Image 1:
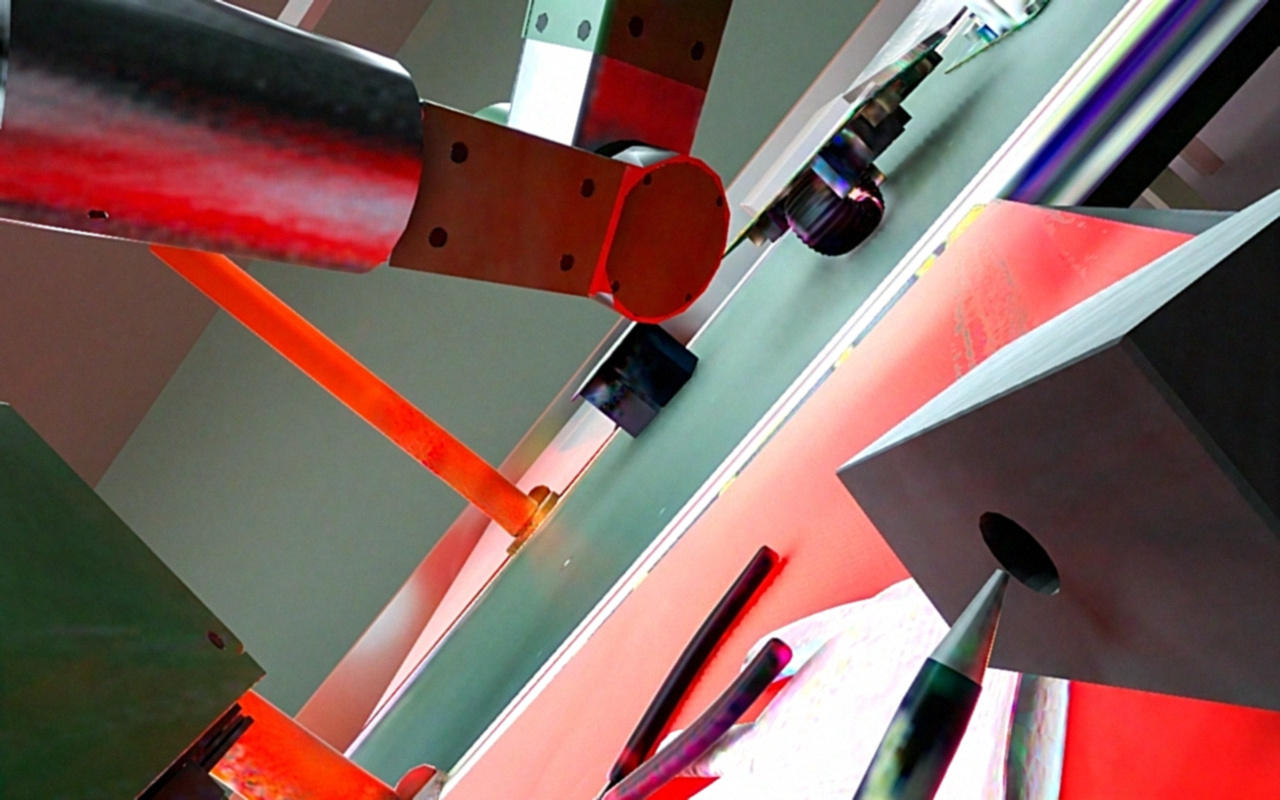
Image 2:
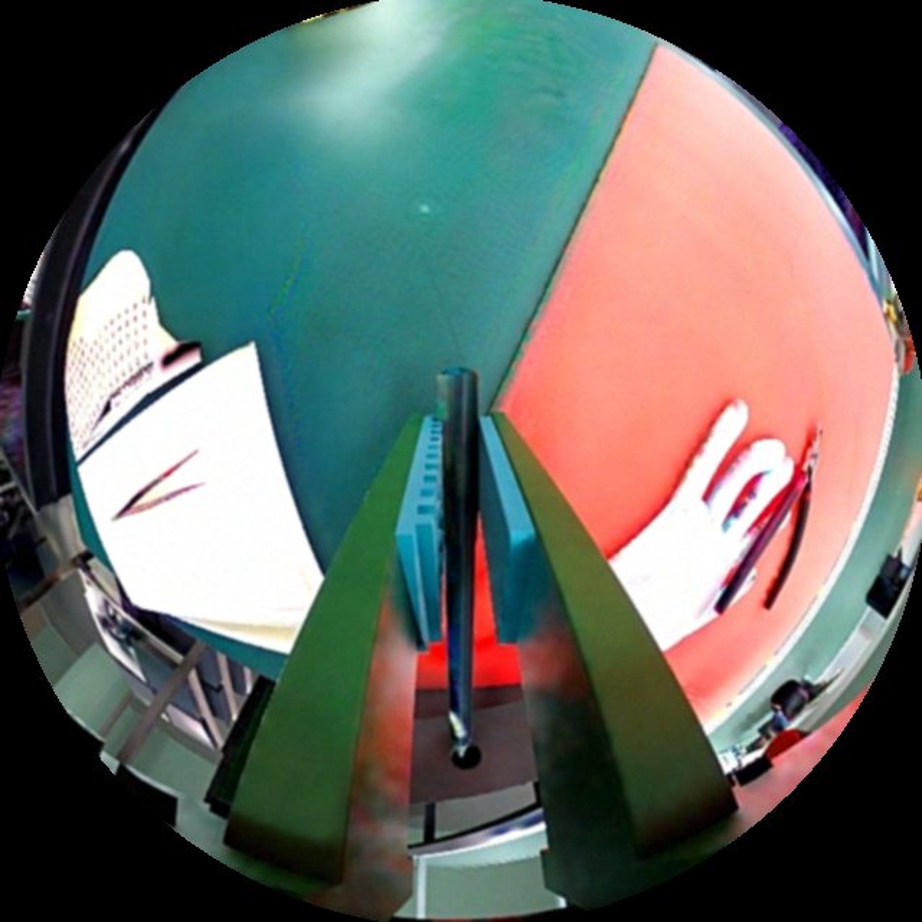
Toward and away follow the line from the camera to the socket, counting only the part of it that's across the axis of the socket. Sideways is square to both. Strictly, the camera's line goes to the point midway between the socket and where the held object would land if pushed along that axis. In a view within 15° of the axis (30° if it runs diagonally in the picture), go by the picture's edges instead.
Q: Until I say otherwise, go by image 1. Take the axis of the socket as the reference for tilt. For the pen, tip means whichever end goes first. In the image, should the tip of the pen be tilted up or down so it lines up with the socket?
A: down
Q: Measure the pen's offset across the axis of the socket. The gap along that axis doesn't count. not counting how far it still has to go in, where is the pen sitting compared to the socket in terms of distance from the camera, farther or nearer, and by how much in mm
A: nearer, 1.8 mm
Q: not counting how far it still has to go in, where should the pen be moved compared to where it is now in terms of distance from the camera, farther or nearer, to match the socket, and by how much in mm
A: farther, 1.8 mm
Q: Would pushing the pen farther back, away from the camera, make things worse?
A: No
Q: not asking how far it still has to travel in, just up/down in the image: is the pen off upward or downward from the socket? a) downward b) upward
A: a
